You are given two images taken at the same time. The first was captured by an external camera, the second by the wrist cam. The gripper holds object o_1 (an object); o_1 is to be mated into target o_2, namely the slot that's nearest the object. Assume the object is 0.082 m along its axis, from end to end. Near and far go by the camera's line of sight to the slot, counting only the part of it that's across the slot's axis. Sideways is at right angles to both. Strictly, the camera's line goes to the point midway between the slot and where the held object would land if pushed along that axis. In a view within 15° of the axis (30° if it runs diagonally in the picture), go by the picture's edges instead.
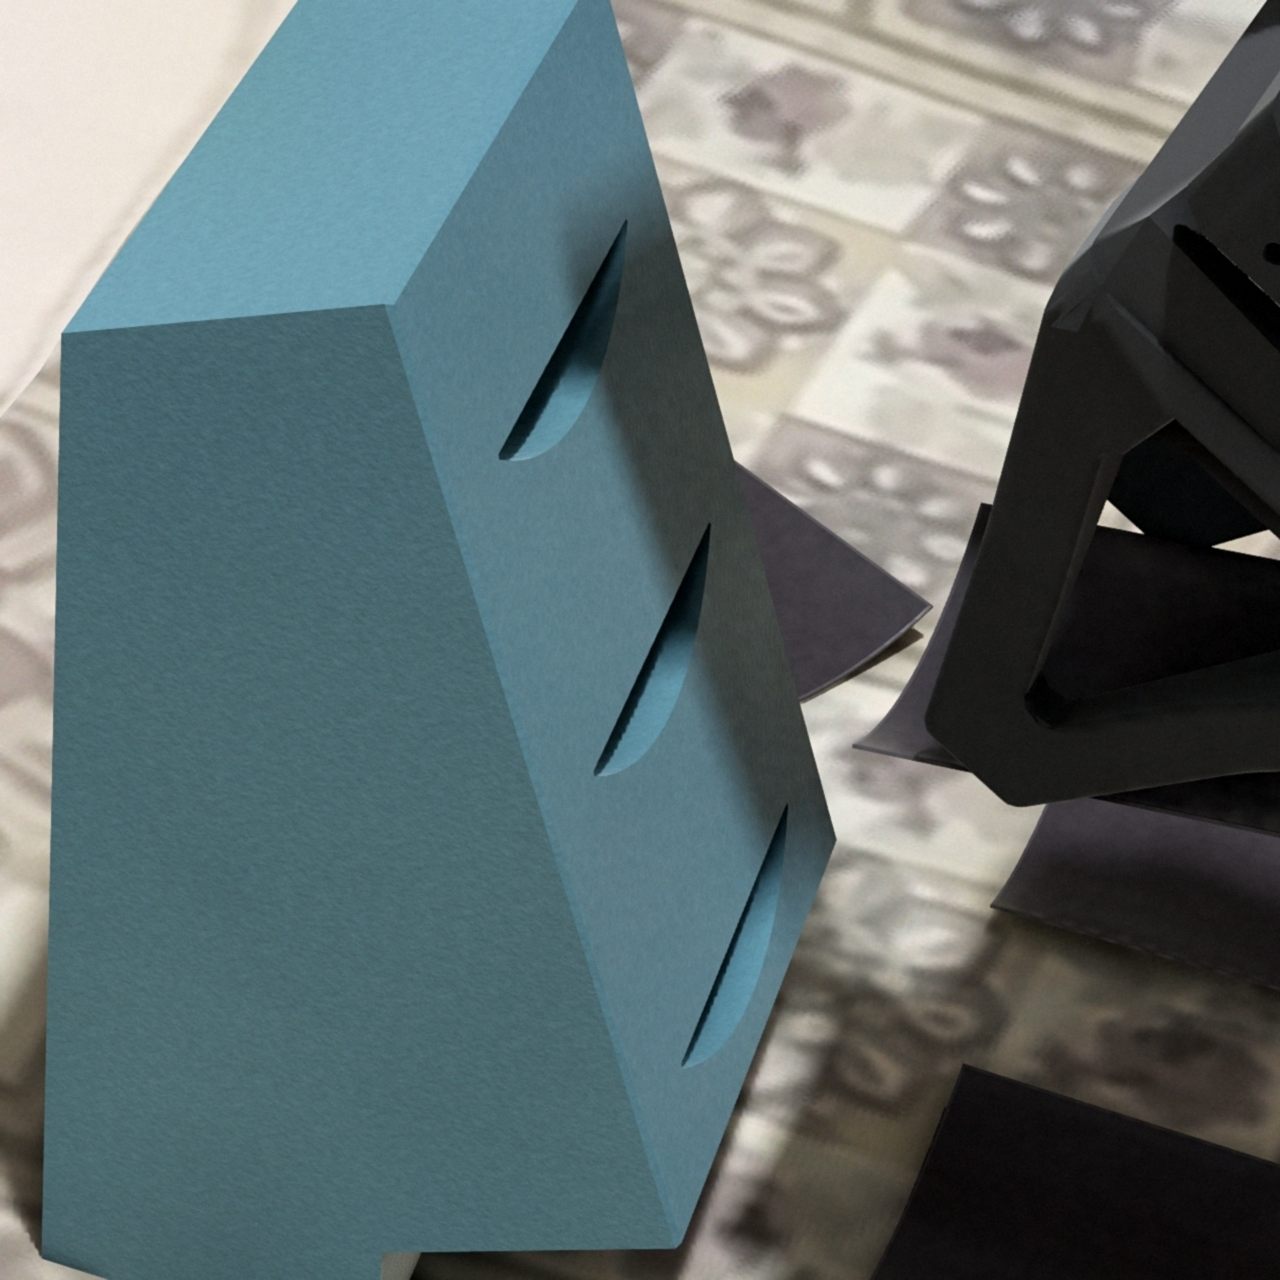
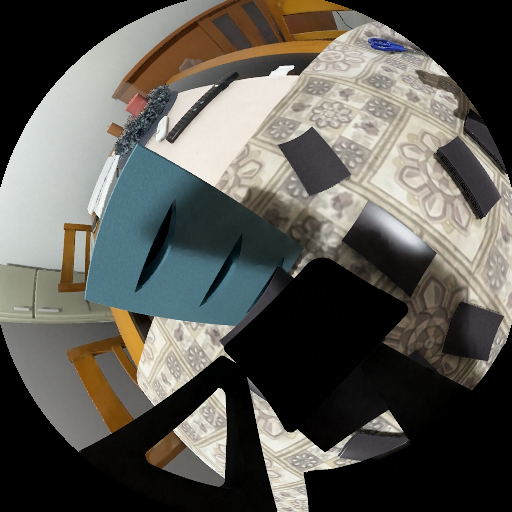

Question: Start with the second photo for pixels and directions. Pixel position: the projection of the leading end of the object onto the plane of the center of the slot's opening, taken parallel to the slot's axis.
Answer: (222, 272)

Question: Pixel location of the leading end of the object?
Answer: (249, 307)

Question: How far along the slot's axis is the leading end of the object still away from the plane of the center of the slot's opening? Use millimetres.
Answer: 31.6 mm

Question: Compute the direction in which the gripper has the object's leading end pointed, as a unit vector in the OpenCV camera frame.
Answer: [-0.63, -0.58, 0.51]

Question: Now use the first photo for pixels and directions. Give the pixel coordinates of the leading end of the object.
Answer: (918, 643)

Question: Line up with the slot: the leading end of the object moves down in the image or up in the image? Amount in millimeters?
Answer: down, 1.9 mm

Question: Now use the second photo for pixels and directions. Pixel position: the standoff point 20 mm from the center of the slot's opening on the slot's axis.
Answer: (240, 294)

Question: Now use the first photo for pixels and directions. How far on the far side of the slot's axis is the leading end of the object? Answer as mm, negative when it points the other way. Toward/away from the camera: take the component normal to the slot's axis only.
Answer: -0.4

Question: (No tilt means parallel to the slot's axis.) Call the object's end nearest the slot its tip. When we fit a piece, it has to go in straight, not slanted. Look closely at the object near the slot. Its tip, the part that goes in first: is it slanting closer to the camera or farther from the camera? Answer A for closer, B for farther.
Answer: A

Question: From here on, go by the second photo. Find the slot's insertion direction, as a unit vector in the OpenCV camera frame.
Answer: [-0.53, -0.46, 0.72]

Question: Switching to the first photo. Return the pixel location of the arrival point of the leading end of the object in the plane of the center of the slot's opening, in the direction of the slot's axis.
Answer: (661, 659)

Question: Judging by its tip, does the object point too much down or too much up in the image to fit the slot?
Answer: up

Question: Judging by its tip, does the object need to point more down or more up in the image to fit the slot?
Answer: down

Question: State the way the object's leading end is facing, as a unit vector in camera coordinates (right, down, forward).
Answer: [-0.94, -0.19, 0.28]

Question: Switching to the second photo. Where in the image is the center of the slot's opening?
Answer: (224, 274)

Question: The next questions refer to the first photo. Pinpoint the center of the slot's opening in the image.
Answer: (663, 675)

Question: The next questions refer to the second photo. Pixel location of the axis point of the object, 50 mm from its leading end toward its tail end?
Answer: (324, 385)

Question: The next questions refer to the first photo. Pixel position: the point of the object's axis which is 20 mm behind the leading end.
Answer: (1086, 677)

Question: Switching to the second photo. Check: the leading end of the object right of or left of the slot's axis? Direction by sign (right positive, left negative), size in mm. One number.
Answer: -0.2
